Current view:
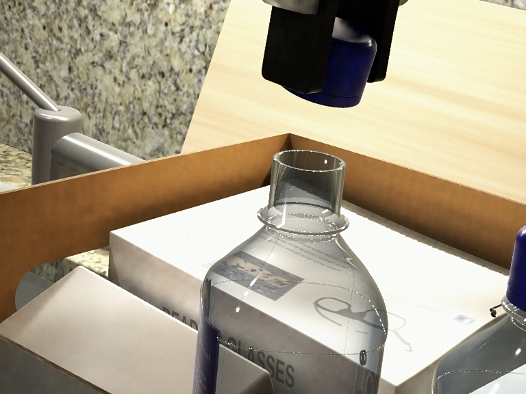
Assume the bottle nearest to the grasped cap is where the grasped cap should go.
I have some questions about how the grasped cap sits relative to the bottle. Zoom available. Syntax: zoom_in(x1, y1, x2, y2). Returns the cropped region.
zoom_in(200, 0, 420, 220)
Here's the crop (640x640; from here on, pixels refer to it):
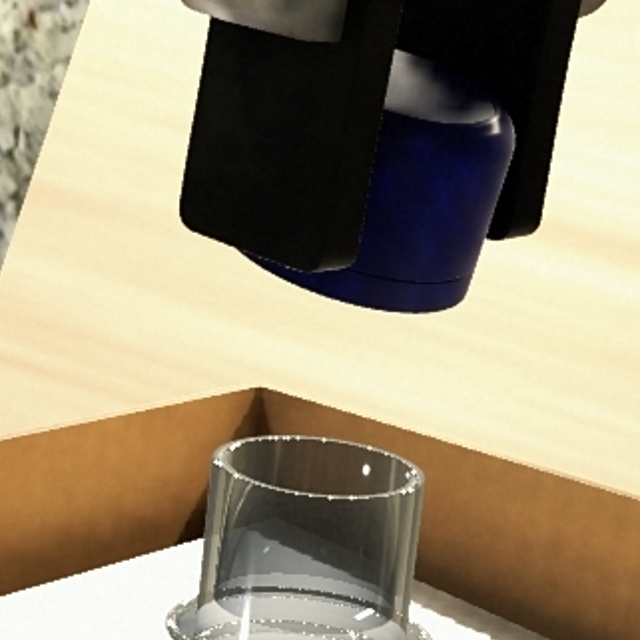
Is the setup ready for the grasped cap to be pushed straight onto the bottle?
No. Swing the grasped cap's back end 11° left and 7° away from the camera, pivoting on its bottom. Shift the grasped cap 4.0 mm towards the camera. Then guide it straight on.
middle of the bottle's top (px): (318, 467)
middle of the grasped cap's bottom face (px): (342, 255)
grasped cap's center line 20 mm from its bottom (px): (393, 99)
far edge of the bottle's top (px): (322, 437)
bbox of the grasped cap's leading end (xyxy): [216, 197, 466, 315]
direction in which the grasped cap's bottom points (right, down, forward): [-0.28, 0.86, 0.42]
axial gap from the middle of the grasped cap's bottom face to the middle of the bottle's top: 24.9 mm
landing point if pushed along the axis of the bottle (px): (319, 457)
